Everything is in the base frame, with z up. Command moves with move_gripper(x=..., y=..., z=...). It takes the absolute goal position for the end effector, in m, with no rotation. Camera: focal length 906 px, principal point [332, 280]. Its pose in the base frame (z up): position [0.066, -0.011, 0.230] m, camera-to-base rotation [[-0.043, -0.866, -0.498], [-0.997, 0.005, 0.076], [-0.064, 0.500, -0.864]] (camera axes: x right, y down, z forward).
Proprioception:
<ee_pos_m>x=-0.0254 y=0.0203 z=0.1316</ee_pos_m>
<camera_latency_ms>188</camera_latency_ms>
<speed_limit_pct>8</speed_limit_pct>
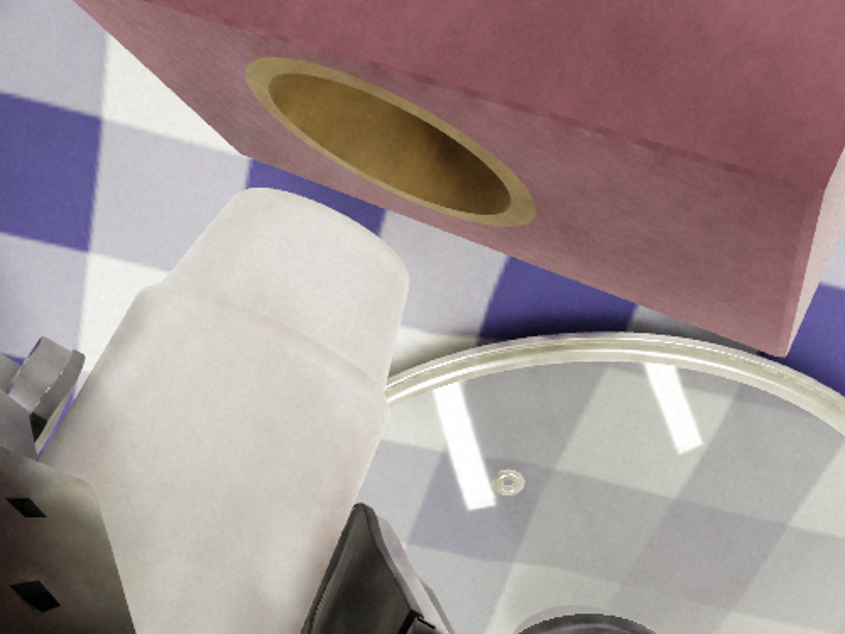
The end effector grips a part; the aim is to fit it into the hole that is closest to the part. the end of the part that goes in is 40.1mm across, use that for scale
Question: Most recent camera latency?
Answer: 188 ms

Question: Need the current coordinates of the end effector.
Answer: x=-0.0254 y=0.0203 z=0.1316
